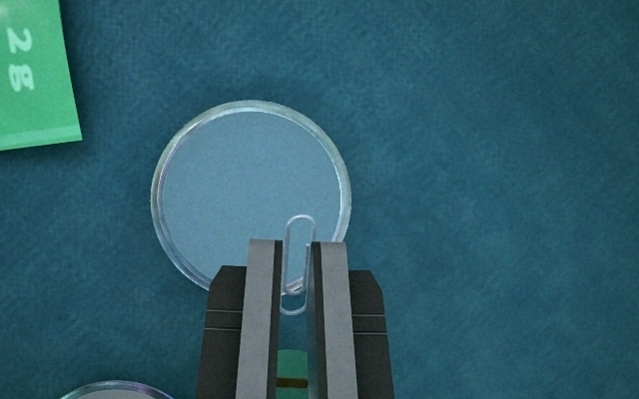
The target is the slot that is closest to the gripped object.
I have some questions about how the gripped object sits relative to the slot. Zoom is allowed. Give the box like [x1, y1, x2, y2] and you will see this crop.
[180, 129, 450, 399]
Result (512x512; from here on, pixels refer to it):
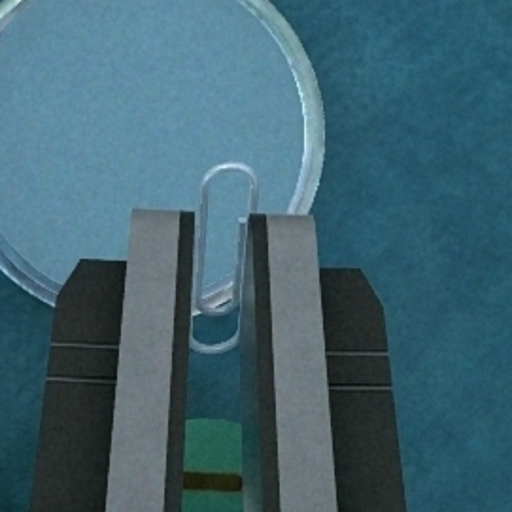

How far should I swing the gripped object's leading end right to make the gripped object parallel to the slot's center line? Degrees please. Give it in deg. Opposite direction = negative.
-1

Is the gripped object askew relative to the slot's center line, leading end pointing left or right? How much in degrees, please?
1° right

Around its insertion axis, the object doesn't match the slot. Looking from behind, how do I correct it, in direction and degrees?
Clockwise by 10°

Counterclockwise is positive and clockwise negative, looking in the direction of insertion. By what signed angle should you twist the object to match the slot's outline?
-10°

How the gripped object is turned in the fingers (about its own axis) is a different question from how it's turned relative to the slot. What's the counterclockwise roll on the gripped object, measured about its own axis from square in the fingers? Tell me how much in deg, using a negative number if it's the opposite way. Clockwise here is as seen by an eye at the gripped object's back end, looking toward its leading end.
9

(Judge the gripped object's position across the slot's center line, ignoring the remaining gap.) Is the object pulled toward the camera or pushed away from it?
pulled

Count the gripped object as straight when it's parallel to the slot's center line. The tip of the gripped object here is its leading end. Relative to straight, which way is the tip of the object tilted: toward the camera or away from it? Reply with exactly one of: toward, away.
away

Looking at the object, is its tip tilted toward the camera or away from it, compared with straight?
away
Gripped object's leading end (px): (213, 352)
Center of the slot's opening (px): (208, 481)
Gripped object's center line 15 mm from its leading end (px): (220, 255)
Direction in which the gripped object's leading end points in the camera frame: [-0.07, 0.80, 0.60]
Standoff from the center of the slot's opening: 28 mm
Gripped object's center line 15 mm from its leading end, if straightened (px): (221, 252)
